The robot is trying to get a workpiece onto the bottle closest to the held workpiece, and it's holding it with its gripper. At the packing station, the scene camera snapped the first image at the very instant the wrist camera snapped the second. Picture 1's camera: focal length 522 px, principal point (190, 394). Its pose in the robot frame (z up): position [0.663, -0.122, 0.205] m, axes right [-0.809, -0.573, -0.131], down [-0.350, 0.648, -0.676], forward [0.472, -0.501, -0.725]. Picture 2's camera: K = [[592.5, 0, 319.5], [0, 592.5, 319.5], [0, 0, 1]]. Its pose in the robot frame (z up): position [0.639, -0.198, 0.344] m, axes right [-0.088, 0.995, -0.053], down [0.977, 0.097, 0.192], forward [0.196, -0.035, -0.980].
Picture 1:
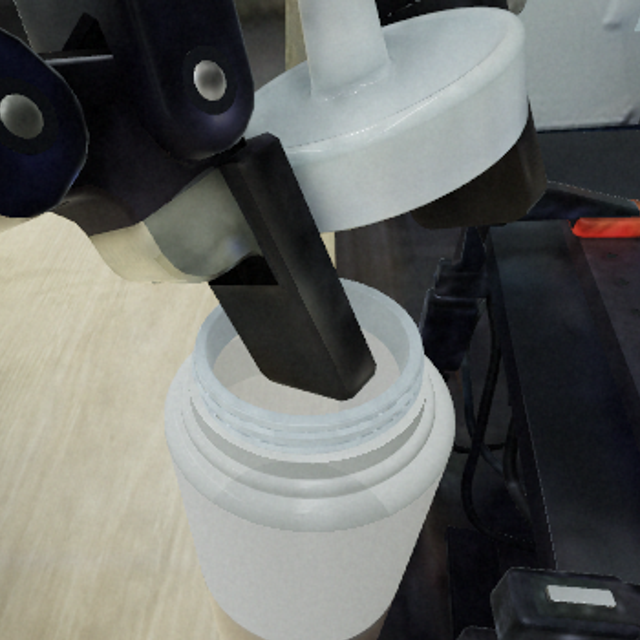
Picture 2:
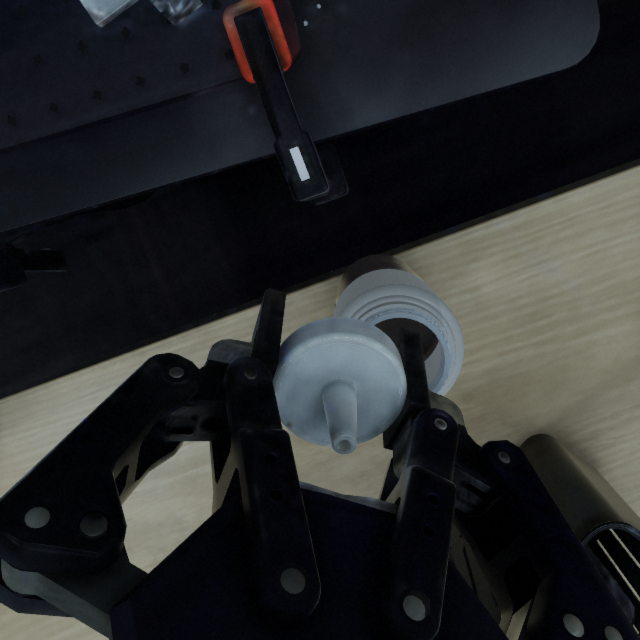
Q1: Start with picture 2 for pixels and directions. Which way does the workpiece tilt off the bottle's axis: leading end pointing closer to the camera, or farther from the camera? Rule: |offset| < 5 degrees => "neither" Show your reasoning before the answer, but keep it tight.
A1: If it were straight, the workpiece would be seen about 16° from end-on
It's seen about 32° from end-on
Its back end leans 32 - 16 = 16° farther from the camera, so its leading end points closer to the camera
=> closer

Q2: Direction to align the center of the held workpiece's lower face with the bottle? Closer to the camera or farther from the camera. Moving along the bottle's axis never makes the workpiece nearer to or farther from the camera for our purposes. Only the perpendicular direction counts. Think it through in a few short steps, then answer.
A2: Picture 2: leading end at (337, 374), bottle at (399, 361)
Picture 1: leading end at (365, 155), bottle at (303, 338)
Let g be the gap along the axis, d the offset away from picture 2's camera, and s the offset to the right in picture 2
s ≈ -20.1 mm
In picture 2 it looks -1.4 mm out along the axis: 0.27 g + 0.95 d + 0.18 s = -1.4
In picture 1 it looks 26.8 mm out along the axis: 0.75 g + 0.16 d - 0.64 s = 26.8
Solving: g = 19.3 mm, d = -3.1 mm
=> farther

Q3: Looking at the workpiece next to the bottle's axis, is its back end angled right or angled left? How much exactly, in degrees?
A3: 3 degrees right

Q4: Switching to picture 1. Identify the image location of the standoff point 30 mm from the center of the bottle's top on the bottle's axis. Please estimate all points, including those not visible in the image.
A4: (311, 135)

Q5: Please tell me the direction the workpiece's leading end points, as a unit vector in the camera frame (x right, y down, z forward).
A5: [0.40, 0.67, 0.62]

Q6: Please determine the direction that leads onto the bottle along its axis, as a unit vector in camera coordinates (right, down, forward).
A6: [0.13, 0.68, 0.73]

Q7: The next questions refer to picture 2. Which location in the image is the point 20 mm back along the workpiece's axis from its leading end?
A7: (341, 413)

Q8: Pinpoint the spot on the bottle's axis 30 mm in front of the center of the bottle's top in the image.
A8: (407, 389)

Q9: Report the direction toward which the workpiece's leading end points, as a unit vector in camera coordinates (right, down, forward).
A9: [-0.03, -0.45, 0.89]

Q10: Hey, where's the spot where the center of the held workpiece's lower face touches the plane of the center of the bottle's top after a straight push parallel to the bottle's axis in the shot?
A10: (338, 358)

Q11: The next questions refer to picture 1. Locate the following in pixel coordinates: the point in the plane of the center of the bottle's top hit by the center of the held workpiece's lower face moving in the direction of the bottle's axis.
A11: (353, 267)
